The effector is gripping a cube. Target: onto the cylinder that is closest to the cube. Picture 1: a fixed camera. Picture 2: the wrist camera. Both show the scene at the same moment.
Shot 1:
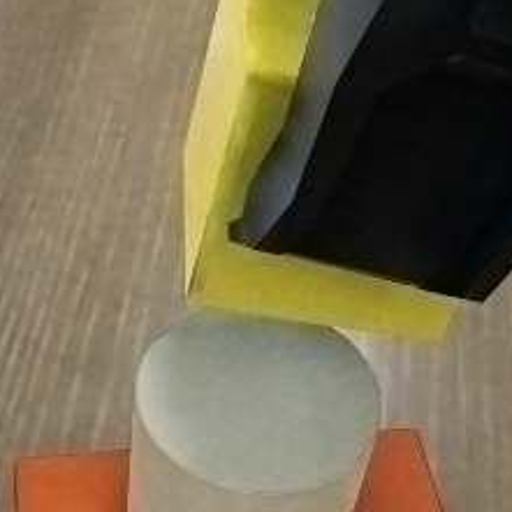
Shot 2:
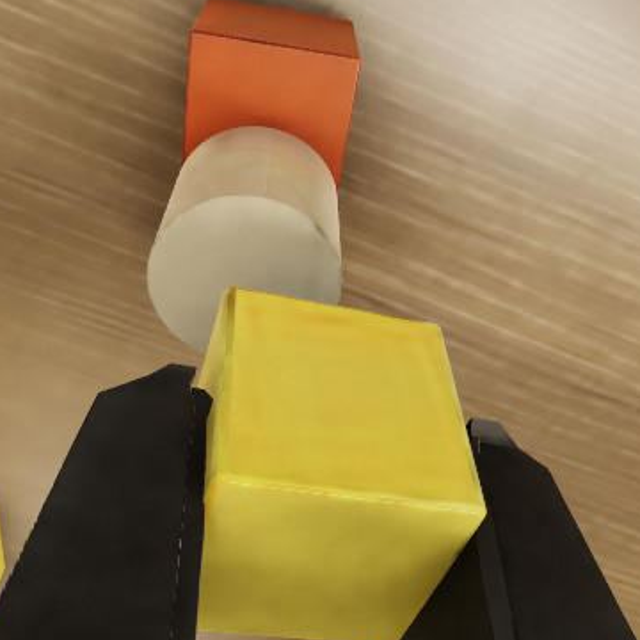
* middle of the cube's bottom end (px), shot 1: (305, 243)
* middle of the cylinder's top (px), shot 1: (260, 389)
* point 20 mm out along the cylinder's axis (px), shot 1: (283, 271)
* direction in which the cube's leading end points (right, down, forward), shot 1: [-0.29, 0.72, 0.63]
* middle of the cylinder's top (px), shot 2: (245, 284)
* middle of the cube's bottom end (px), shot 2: (307, 379)
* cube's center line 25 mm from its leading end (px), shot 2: (316, 541)
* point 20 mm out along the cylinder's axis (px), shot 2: (234, 365)
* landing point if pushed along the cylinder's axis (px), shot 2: (307, 322)
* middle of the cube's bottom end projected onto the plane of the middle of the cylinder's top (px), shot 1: (289, 324)
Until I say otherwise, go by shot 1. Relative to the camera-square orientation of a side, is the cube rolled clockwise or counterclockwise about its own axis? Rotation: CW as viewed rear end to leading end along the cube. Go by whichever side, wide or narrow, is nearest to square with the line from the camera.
counterclockwise
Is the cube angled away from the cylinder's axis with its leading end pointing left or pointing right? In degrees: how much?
left, 6.2°
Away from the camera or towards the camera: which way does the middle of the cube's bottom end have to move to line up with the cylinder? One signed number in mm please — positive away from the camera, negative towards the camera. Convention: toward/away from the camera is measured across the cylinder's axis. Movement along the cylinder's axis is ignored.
-11.5
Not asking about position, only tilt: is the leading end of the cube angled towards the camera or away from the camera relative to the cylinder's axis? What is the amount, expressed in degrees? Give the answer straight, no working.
towards, 5.8°
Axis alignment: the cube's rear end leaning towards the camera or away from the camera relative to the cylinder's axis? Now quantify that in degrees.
away, 5.8°
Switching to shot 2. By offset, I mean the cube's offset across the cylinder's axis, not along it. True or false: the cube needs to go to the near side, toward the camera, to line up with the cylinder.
True
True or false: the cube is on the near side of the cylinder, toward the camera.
False
